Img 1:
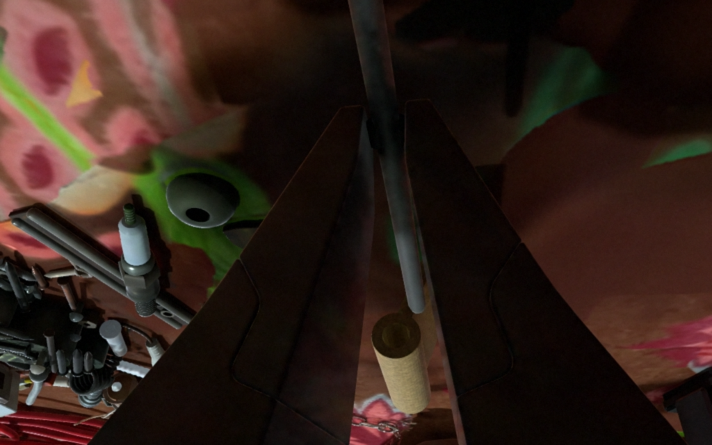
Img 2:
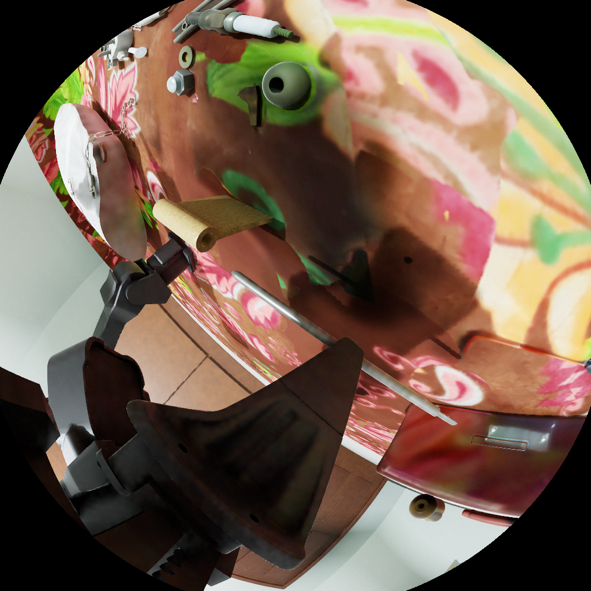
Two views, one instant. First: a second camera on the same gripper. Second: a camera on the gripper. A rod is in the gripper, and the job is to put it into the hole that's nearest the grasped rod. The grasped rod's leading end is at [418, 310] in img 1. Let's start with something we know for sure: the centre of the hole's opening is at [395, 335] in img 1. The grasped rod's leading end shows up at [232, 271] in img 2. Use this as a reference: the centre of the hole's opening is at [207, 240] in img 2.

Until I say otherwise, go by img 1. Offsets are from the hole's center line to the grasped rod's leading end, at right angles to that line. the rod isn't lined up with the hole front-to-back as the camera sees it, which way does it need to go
back, away from the camera
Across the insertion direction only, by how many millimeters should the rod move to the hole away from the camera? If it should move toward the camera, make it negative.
+4 mm
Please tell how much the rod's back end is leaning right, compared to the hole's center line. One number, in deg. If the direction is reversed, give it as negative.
-0.2
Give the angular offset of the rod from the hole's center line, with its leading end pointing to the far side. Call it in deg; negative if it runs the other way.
+0.4
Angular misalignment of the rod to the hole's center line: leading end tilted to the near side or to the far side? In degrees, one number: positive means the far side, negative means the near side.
+0.4
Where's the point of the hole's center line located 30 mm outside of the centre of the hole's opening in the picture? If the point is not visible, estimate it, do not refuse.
[383, 286]
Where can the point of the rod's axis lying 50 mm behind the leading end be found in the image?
[398, 194]
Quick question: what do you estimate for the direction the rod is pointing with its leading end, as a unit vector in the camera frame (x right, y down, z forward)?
[0.17, 0.57, 0.80]
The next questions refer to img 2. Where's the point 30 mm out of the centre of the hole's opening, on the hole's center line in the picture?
[247, 267]
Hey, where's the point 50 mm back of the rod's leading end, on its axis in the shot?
[314, 330]
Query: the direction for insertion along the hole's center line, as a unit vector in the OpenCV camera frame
[-0.80, -0.54, 0.25]
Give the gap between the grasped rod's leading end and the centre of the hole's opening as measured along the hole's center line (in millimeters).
21 mm
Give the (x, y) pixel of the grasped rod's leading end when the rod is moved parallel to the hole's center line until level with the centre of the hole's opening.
[207, 253]
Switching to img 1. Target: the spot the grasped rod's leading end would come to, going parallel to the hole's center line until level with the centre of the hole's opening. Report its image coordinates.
[423, 342]
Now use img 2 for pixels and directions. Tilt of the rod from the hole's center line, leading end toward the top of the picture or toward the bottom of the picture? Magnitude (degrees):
Up, 0.3°
